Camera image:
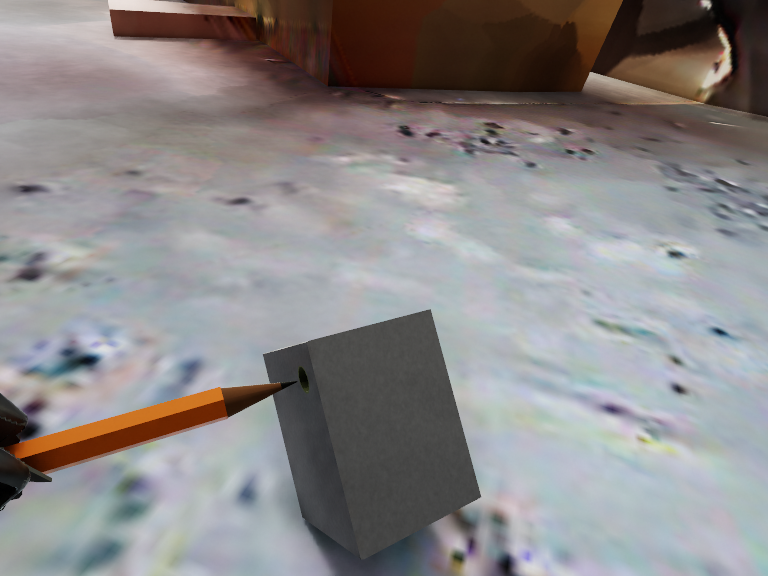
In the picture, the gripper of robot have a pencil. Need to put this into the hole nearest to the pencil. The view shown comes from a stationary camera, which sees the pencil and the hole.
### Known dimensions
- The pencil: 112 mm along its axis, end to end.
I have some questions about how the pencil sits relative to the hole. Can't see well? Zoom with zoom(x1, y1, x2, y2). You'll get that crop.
zoom(160, 290, 350, 480)
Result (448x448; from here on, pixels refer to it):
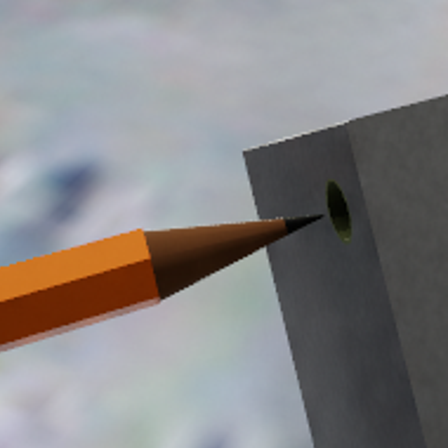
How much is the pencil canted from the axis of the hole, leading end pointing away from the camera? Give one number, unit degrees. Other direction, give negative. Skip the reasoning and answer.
-7
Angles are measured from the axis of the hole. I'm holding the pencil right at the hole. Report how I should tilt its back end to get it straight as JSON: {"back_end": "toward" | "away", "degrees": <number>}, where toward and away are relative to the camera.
{"back_end": "toward", "degrees": 7}
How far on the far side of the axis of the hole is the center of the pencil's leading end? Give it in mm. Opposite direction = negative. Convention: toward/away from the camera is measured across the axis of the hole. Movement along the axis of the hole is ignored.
4.6
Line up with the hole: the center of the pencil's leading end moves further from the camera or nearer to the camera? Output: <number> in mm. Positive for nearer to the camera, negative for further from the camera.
4.6
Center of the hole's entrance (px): (338, 211)
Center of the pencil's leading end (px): (323, 215)
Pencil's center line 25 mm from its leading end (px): (62, 292)
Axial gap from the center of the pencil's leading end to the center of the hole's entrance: 0.1 mm
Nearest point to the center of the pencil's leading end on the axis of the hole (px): (337, 211)
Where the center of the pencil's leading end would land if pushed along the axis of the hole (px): (324, 215)
